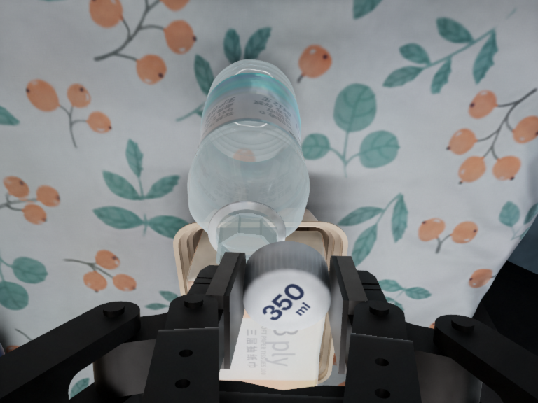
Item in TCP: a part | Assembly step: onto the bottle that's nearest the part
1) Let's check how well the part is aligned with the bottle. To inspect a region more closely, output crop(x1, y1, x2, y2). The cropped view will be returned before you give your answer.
crop(180, 153, 430, 403)
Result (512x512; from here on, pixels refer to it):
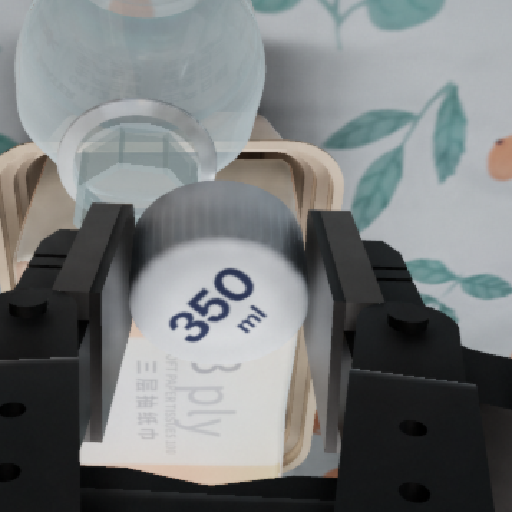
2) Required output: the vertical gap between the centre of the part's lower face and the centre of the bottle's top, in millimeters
15.0
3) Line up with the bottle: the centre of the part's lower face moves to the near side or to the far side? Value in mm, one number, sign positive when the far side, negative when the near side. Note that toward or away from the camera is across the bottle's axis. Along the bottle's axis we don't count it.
5.3
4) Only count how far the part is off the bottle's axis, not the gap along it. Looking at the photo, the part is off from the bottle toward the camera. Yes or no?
Yes
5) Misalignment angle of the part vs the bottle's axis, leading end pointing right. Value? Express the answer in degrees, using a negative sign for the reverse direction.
1
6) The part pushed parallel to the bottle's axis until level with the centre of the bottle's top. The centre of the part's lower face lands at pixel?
(213, 189)
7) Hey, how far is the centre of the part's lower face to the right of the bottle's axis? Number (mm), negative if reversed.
14.7
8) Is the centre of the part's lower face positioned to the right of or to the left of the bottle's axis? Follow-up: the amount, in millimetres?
14.7 mm right
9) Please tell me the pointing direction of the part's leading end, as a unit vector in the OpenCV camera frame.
[0.00, -0.56, 0.83]
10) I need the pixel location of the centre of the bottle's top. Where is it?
(135, 212)
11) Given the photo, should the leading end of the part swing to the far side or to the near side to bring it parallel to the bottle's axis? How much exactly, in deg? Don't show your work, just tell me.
0 degrees
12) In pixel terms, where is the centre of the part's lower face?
(217, 245)
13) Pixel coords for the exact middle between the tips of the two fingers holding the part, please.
(218, 276)
